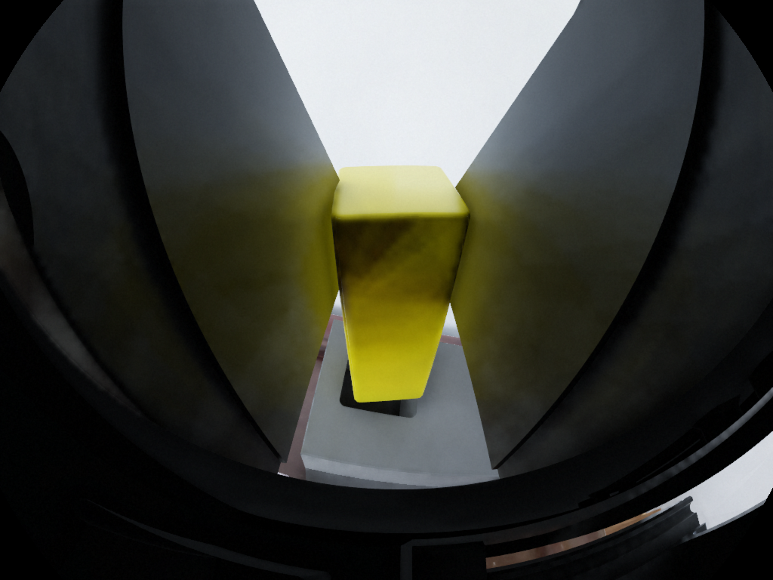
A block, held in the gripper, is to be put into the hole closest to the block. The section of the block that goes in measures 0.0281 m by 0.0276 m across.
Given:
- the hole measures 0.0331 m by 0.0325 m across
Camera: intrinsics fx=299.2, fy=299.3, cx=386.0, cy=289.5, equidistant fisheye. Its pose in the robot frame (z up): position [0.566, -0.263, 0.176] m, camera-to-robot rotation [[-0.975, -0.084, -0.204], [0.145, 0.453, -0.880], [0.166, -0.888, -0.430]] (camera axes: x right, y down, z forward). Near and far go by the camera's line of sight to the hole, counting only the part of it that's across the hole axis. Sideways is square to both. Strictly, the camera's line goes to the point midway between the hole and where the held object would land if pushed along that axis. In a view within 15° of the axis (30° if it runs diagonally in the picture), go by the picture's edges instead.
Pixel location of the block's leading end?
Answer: [386, 371]
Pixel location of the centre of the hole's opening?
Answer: [382, 377]
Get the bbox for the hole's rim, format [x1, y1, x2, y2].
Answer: [338, 337, 420, 418]
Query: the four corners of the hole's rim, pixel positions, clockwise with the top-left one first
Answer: [352, 337], [420, 351], [416, 418], [338, 405]
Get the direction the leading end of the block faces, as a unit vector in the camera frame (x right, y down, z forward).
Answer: [-0.03, 0.71, 0.70]
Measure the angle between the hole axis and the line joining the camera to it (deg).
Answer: 27
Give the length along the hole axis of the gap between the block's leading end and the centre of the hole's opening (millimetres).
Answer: 5.8
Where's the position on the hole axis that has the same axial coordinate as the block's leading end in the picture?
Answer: [385, 371]
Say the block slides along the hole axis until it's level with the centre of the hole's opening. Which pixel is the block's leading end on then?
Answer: [383, 377]
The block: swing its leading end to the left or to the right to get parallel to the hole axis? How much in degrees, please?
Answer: 11° left
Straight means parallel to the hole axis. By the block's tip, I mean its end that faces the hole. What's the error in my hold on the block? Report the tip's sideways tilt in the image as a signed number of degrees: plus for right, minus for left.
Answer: 11°
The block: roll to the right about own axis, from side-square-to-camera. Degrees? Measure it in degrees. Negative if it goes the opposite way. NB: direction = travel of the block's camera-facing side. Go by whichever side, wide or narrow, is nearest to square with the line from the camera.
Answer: +8
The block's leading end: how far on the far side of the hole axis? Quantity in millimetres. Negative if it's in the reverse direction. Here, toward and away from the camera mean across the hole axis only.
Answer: +0.2
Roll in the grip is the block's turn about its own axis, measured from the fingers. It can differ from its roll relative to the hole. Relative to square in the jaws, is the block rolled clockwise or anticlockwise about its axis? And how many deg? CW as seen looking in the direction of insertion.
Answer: 7° anticlockwise
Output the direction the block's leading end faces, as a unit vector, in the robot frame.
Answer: [-0.17, -0.30, -0.94]
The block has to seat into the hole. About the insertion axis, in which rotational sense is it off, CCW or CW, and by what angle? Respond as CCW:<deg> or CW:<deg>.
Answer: CCW:11
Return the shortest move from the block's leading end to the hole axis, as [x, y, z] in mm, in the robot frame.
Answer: [0.3, 0.0, 0.0]
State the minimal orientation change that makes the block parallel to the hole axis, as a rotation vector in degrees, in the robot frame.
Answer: [-5, -9, 4]
